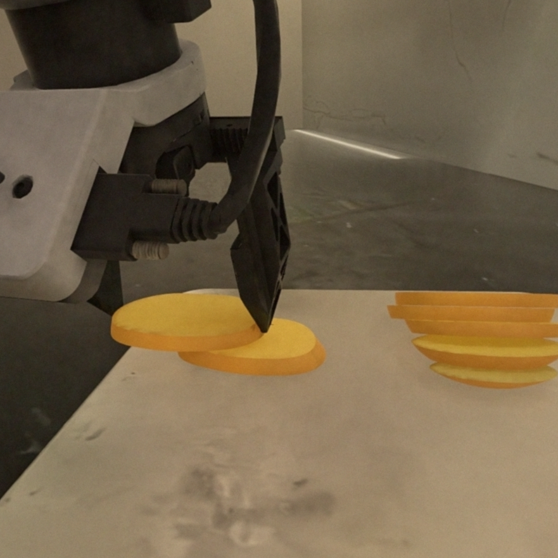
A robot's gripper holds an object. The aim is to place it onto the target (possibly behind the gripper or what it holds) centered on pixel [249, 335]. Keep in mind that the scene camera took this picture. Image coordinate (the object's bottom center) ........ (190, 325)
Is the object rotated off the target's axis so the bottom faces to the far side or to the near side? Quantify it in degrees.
Far side, 1 degree
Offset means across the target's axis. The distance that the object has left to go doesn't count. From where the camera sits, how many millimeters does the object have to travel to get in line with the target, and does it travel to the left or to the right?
26 mm, to the right
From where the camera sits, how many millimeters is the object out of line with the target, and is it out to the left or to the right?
26 mm, to the left
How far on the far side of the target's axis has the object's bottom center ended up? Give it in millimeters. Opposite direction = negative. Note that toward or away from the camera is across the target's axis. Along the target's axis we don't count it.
13
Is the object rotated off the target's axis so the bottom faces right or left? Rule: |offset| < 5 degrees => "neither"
neither
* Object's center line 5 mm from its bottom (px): (189, 315)
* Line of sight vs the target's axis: 67 degrees
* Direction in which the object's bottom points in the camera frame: [0.03, 0.95, 0.31]
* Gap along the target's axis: 1 mm
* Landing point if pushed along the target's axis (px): (190, 328)
